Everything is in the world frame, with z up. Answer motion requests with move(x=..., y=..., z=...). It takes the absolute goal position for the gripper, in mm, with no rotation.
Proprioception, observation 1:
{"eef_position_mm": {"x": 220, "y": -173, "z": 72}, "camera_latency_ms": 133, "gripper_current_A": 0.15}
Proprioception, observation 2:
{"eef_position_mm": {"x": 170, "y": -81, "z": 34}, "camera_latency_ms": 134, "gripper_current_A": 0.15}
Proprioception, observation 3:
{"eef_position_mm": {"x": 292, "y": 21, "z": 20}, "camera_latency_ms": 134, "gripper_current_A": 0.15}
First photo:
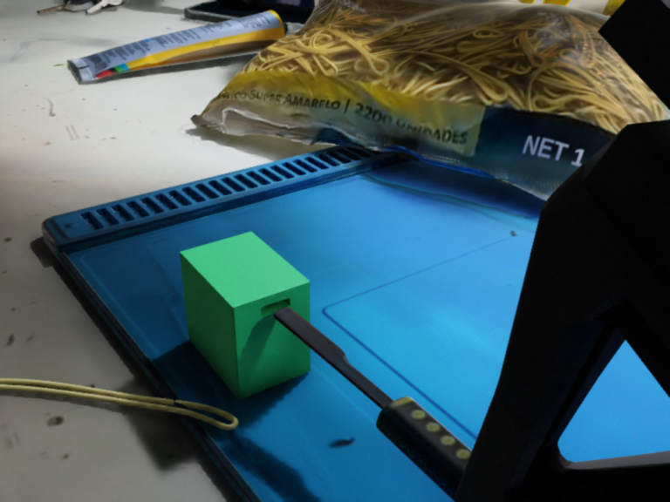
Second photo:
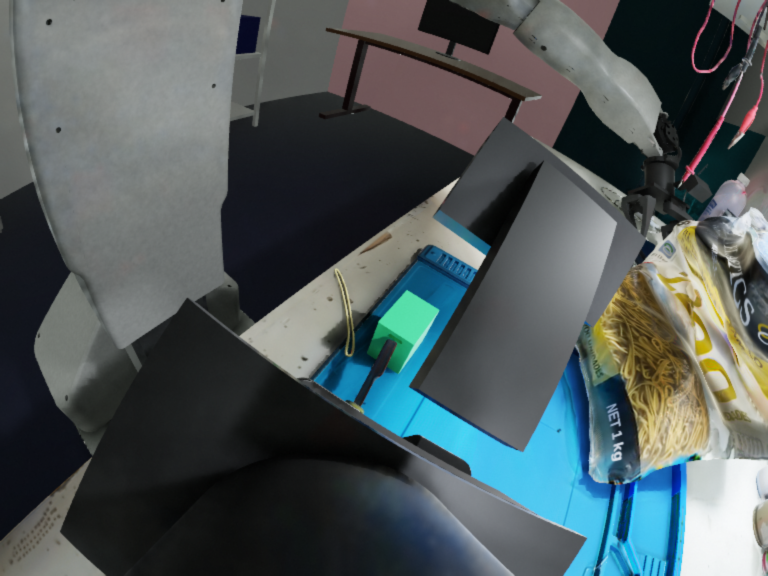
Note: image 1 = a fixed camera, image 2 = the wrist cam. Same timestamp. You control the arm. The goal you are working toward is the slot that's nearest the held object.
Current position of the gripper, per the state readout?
{"x": 292, "y": 21, "z": 20}
